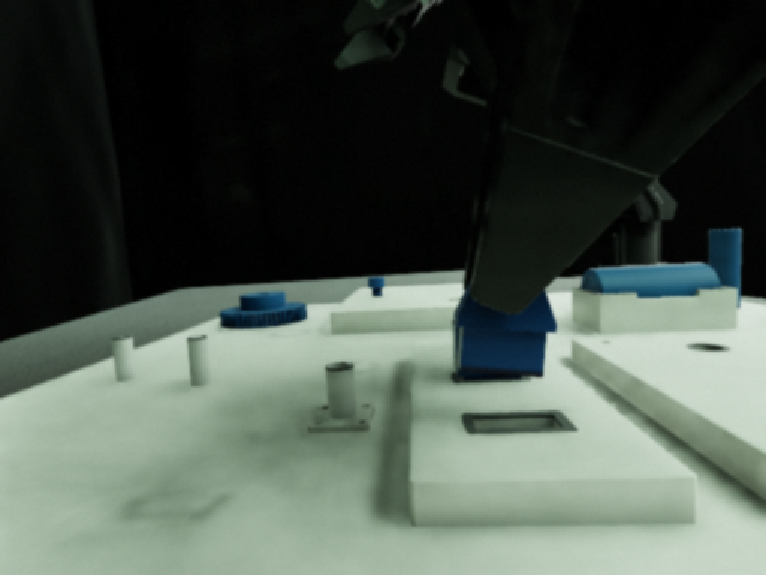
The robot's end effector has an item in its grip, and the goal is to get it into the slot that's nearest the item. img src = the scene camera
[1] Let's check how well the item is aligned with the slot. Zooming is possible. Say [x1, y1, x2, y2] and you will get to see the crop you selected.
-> [370, 300, 600, 530]
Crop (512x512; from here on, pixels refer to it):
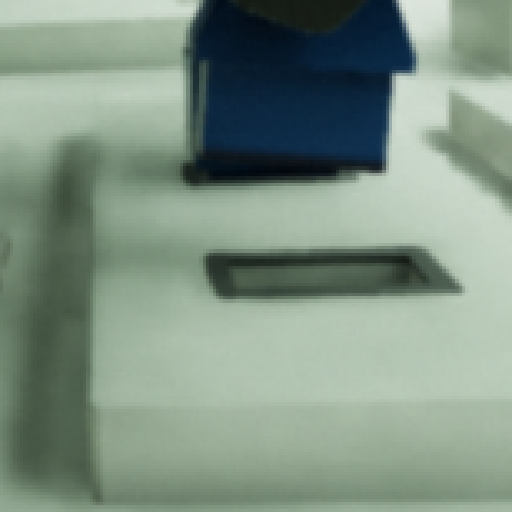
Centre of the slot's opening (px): (324,271)
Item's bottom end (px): (286,158)
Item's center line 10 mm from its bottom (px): (294,62)
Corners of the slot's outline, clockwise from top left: (225,260), (408,255), (432,283), (235,288)
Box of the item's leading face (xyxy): [195, 143, 385, 173]
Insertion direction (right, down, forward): [0.06, 0.99, 0.09]
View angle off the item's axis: 76°
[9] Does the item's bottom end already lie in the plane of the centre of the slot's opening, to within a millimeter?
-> No
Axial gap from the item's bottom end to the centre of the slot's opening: 12.1 mm
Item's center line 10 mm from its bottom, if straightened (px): (283,62)
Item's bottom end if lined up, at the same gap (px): (321,157)
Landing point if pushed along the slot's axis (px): (290,271)
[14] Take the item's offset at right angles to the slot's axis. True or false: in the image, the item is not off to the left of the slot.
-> False
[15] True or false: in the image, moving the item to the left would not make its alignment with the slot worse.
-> False
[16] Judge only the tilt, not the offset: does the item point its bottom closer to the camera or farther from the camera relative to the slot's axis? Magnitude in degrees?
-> Closer, 2°
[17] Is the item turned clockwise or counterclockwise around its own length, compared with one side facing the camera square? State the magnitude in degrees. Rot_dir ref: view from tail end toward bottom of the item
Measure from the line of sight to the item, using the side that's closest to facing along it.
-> Counterclockwise, 11°
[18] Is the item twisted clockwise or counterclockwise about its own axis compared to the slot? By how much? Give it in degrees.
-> Clockwise, 1°
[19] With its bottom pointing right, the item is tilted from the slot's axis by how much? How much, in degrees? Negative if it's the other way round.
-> -6
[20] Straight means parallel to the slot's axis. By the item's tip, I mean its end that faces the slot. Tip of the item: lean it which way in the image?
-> Right
